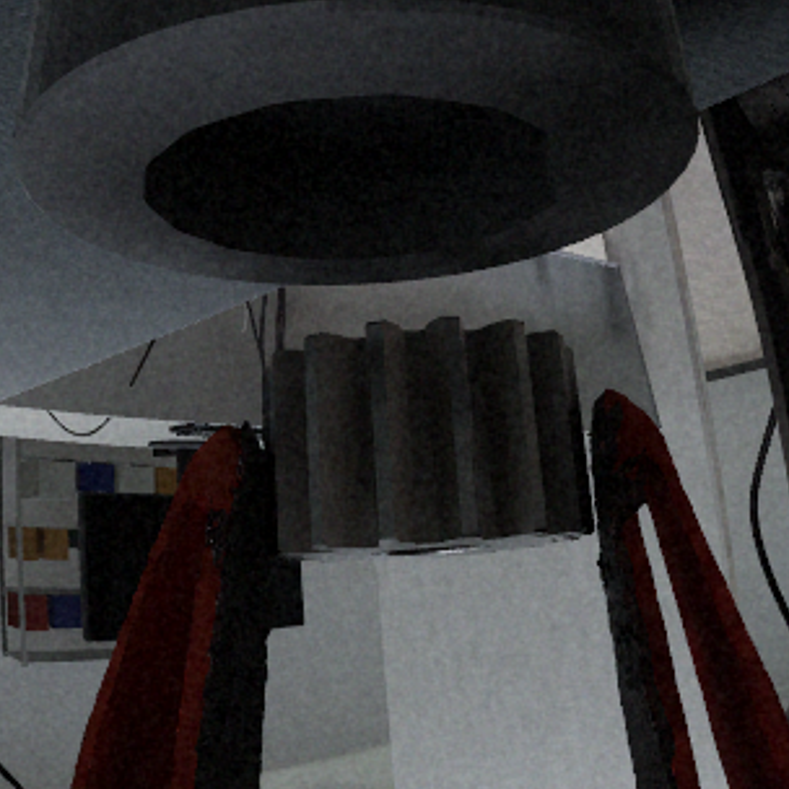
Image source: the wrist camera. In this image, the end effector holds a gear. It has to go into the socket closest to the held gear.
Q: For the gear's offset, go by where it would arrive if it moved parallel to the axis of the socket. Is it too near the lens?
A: No
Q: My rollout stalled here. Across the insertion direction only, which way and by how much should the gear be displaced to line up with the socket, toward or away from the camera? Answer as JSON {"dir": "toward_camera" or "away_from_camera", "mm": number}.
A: {"dir": "toward_camera", "mm": 36}
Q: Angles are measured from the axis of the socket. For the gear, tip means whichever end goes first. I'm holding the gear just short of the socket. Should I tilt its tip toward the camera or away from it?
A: Toward the camera.
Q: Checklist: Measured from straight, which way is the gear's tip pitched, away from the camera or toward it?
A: The tip is pitched 5° away from the camera.
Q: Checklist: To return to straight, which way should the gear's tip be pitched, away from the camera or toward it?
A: The tip should be pitched 5° toward the camera.
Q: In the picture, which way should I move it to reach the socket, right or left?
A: left
